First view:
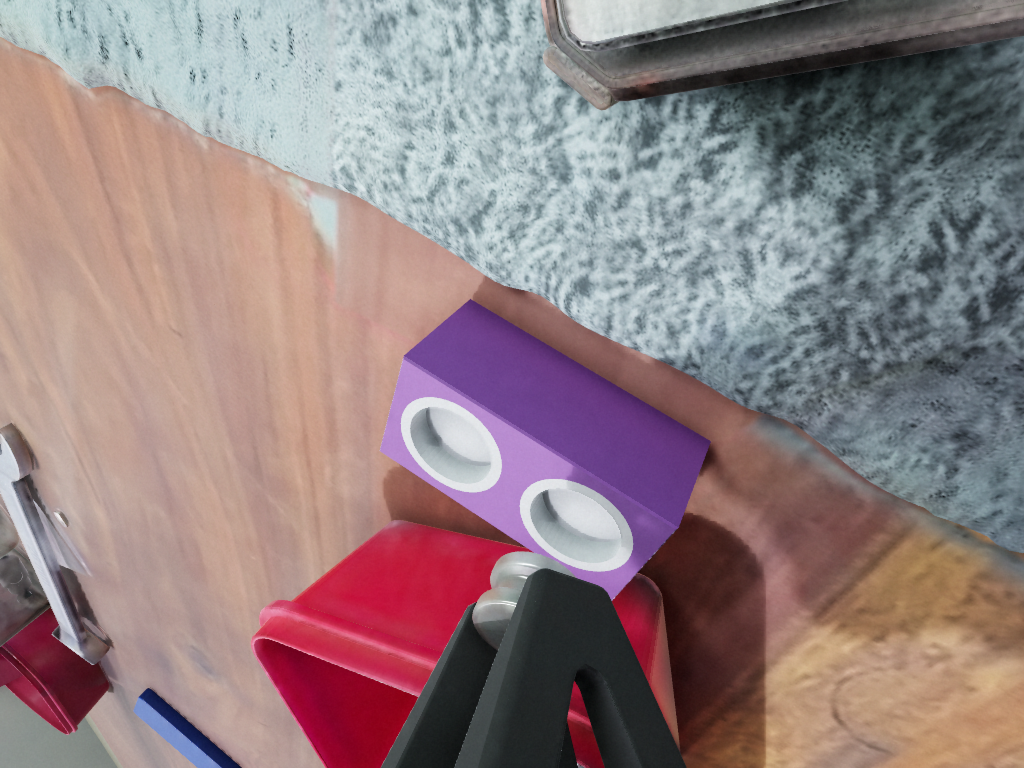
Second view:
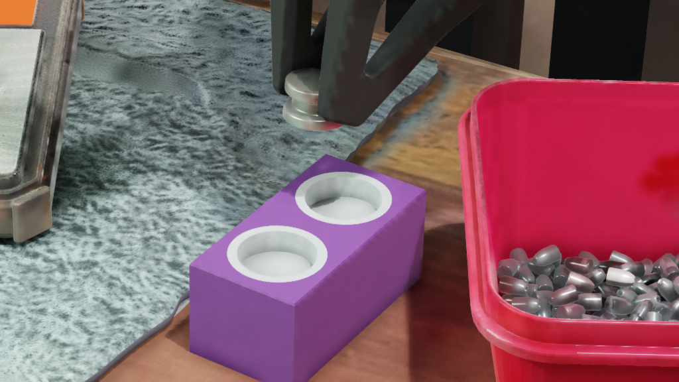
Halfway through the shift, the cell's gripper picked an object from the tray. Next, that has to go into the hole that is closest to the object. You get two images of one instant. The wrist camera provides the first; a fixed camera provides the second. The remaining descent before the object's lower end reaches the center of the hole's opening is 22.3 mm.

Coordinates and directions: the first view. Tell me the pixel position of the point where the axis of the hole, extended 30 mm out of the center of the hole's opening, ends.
[510, 643]
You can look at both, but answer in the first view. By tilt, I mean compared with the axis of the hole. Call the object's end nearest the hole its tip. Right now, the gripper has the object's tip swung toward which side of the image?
Left
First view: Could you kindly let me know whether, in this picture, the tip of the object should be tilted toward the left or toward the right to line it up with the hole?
The tip should be tilted toward the right.
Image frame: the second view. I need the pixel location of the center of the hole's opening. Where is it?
[343, 197]
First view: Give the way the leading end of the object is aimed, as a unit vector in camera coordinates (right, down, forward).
[0.36, -0.57, 0.74]
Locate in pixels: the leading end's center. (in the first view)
[539, 583]
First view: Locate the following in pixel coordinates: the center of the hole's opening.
[574, 526]
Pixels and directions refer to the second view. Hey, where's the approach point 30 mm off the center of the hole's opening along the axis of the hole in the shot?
[347, 100]
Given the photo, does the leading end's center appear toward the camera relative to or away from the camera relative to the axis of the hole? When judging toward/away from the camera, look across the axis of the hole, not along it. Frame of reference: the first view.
toward
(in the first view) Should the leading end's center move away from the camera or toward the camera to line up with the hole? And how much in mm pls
away, 9.1 mm
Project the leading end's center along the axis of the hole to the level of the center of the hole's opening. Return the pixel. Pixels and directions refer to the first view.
[585, 500]
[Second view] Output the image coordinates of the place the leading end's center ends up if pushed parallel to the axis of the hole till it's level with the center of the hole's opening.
[312, 189]
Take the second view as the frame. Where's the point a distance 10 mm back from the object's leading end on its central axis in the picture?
[317, 83]
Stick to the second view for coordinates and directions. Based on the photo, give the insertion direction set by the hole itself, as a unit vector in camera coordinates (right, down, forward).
[-0.03, 0.84, 0.54]
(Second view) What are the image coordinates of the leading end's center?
[314, 117]
